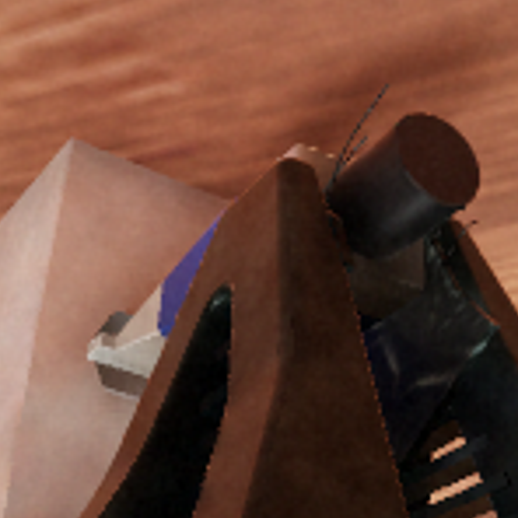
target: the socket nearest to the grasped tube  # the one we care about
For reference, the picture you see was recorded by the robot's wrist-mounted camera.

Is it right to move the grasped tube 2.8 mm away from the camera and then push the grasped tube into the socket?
Yes. It's already straight, so go ahead.

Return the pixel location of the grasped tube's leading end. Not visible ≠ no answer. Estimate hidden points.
(158, 373)

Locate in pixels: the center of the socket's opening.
(165, 367)

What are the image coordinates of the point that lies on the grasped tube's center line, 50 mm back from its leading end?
(361, 219)

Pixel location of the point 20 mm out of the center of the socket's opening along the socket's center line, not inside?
(235, 319)

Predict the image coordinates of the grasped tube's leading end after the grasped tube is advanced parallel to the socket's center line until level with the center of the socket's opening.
(152, 377)
